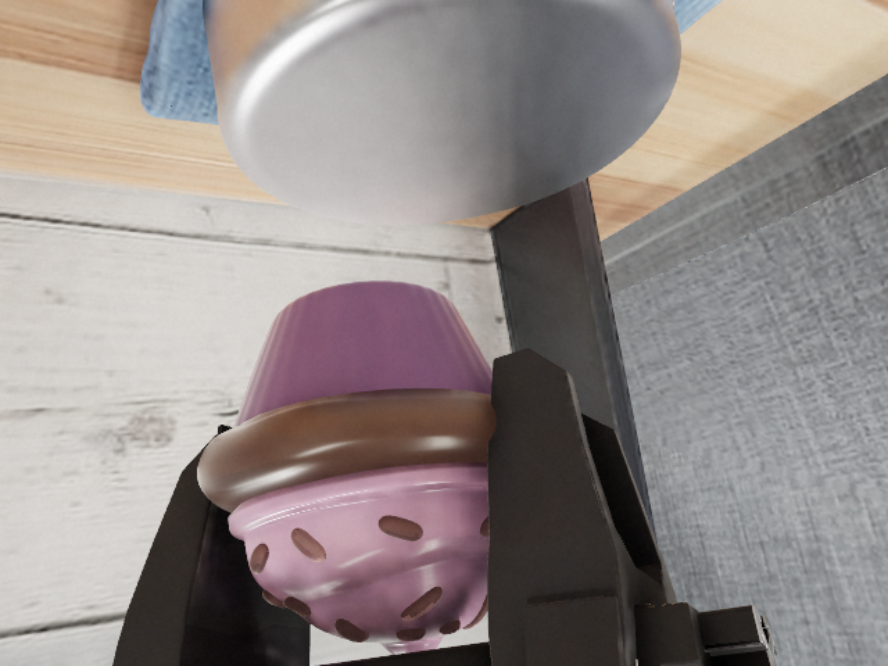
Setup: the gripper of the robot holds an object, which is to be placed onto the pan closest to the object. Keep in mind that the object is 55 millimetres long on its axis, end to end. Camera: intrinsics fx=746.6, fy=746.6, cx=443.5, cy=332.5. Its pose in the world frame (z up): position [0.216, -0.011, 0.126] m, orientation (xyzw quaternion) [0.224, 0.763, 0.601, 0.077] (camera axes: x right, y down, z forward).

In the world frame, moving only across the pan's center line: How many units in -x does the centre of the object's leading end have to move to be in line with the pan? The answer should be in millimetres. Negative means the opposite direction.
14
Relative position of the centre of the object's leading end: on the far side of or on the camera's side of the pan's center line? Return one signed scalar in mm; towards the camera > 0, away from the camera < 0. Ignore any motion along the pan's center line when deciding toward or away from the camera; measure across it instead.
14
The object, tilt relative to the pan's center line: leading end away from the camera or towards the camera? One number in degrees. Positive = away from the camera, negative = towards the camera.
5
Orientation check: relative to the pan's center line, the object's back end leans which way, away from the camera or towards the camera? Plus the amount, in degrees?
Towards, 5°
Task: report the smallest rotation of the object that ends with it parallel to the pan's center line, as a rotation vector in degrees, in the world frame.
[-6, 1, 0]
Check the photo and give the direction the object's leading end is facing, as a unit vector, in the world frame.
[0.01, 0.10, -1.00]
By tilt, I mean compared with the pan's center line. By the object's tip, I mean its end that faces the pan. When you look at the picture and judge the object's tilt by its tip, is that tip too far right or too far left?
The tip is too far right.
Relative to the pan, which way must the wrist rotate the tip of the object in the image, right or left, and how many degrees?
Left, 2 degrees
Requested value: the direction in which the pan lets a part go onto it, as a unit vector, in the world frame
[0.00, 0.00, -1.00]
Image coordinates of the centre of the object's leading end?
(365, 315)
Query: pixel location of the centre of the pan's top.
(457, 138)
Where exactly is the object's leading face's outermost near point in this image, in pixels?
(350, 276)
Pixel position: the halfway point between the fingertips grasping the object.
(391, 420)
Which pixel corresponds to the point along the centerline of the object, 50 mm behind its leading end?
(392, 635)
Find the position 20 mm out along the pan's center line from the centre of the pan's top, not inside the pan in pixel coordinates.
(473, 229)
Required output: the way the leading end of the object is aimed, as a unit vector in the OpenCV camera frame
[-0.12, -0.93, 0.36]
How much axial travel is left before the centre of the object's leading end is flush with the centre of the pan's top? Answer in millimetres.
38 mm
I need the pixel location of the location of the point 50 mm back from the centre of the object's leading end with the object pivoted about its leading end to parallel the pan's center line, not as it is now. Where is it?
(406, 631)
